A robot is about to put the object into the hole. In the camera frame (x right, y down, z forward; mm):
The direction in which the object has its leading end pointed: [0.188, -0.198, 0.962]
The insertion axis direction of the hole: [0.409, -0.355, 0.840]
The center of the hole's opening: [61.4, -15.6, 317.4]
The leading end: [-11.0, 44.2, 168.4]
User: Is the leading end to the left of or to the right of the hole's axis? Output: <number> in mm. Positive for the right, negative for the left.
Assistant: -0.4

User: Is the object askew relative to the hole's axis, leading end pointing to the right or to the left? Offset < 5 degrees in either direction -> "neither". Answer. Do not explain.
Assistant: left

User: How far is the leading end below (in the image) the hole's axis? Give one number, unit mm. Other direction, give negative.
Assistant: -3.0

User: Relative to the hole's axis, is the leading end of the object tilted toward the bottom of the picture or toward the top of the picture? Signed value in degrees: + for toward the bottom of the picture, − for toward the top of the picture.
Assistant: +11.1
